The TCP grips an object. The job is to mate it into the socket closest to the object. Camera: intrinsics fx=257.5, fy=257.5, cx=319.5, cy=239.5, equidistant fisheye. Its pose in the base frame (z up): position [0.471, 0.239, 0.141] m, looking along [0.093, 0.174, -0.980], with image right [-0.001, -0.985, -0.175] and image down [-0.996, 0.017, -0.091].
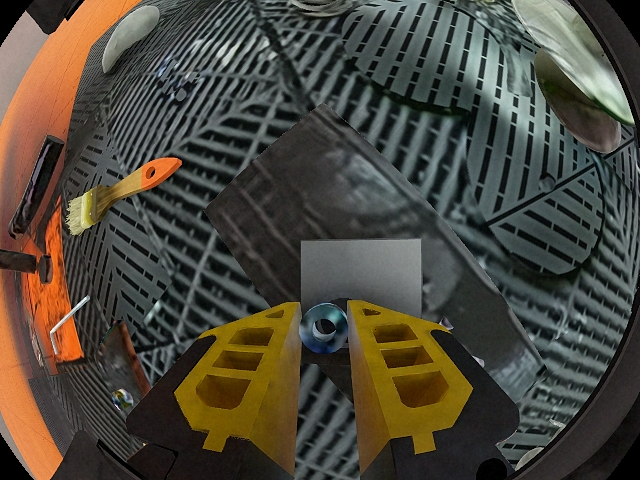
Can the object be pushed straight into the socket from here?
Not yet. Tilt the object's rear end 5 deg to the left and 3 deg toward the bottom of the picture, pivoting on its leading end. Move the object 6.3 mm to the right. Then slide it straight in.

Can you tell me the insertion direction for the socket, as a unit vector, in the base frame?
[0.00, 0.00, -1.00]

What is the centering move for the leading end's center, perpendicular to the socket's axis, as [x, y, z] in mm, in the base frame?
[-1.7, -6.3, 0.0]

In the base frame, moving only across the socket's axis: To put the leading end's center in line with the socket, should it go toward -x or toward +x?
-x

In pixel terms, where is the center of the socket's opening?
(343, 323)

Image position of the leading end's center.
(326, 323)

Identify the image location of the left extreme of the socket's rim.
(317, 322)

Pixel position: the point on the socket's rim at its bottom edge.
(342, 348)

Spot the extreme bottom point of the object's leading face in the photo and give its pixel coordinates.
(326, 344)

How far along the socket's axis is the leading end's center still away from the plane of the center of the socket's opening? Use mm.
Hard to tell when looking along the axis: probably 4 to 16 mm. A side view would help.

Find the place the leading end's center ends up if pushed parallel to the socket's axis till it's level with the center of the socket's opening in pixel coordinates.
(329, 319)
